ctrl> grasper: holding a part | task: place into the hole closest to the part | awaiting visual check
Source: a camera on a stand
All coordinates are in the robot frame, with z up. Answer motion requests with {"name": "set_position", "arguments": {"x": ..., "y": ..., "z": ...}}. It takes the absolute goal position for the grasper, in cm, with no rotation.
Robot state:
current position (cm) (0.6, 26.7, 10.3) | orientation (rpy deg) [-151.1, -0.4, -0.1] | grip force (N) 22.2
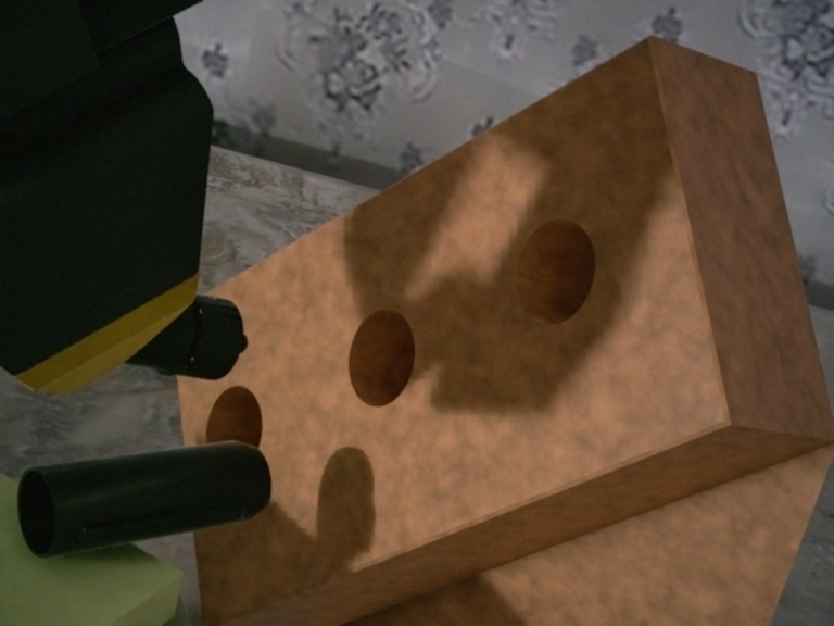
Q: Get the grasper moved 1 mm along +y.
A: {"name": "set_position", "arguments": {"x": 0.6, "y": 26.8, "z": 10.3}}
